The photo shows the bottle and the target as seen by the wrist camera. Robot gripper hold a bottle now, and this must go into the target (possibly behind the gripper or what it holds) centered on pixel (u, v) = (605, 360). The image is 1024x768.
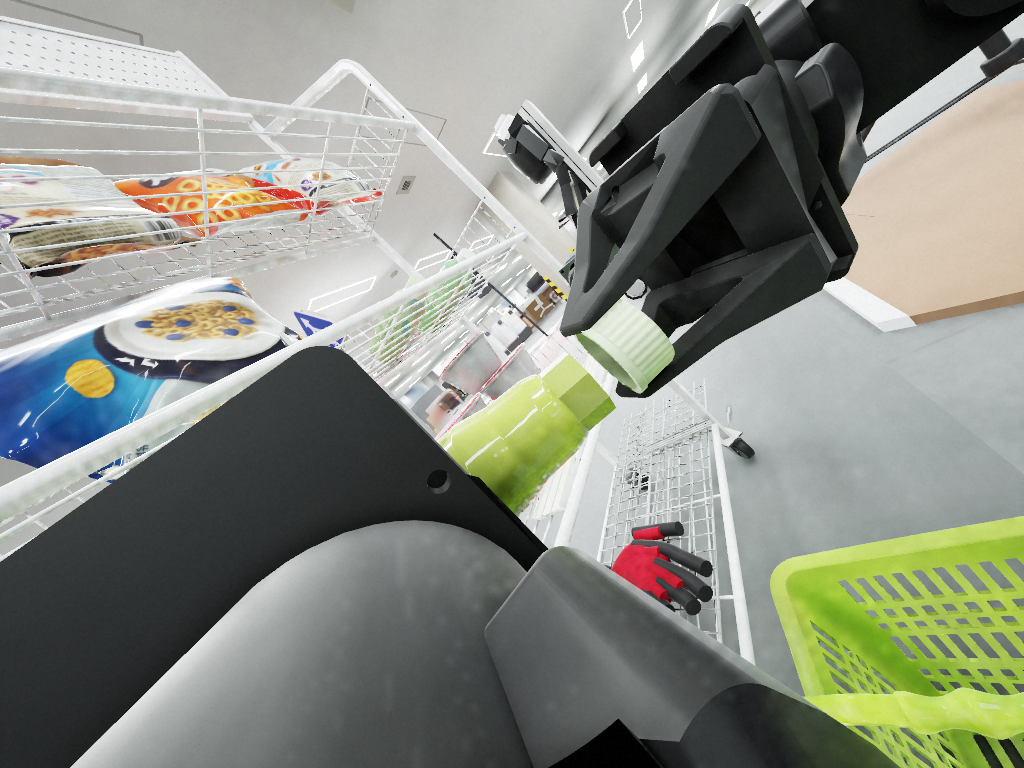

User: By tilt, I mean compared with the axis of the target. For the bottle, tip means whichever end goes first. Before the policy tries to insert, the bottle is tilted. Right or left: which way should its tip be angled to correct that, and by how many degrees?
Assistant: Left, 4 degrees
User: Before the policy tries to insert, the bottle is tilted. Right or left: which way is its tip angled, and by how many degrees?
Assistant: Right, 4 degrees
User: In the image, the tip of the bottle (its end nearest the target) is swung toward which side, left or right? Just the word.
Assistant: right
